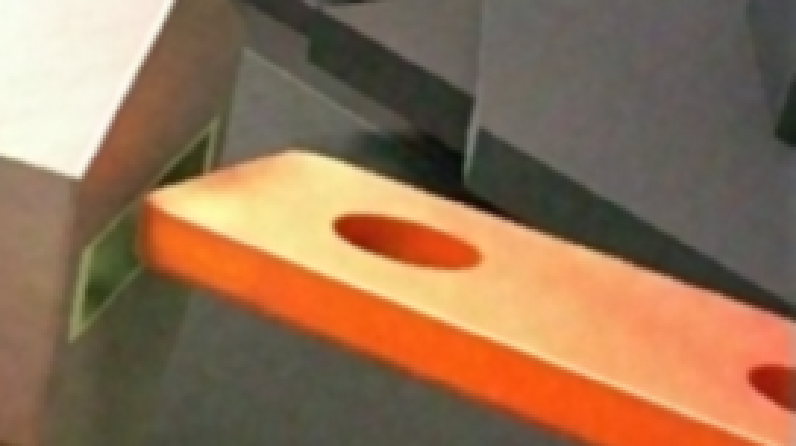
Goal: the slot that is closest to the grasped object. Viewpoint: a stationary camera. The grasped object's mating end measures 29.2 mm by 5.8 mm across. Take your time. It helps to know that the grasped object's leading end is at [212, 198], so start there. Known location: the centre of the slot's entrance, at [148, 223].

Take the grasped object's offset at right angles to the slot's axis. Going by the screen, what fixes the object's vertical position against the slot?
Bring it lower

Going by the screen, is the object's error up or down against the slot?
The error is up on the screen.

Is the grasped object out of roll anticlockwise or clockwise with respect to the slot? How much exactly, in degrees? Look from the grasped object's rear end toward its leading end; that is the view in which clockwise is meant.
clockwise, 7.0°

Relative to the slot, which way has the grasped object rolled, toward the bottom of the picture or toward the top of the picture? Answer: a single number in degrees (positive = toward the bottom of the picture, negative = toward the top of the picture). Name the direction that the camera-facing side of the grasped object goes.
-7.0

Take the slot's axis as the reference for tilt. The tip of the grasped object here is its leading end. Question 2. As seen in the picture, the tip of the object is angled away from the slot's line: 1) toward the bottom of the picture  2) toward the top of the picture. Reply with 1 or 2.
2

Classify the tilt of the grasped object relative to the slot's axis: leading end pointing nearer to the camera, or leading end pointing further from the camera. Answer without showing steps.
further

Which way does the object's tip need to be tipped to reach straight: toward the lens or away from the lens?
Toward the lens, by 13.0°.
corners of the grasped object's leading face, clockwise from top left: [134, 193], [295, 146], [281, 203], [121, 257]
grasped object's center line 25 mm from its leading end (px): [468, 296]
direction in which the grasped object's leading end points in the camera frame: [-0.76, -0.33, 0.56]
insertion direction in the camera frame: [-0.89, -0.28, 0.36]
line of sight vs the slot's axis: 75.8°
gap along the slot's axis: 5.6 mm
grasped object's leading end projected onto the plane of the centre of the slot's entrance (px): [153, 181]
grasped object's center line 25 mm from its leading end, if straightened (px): [490, 280]
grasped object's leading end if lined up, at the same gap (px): [206, 241]
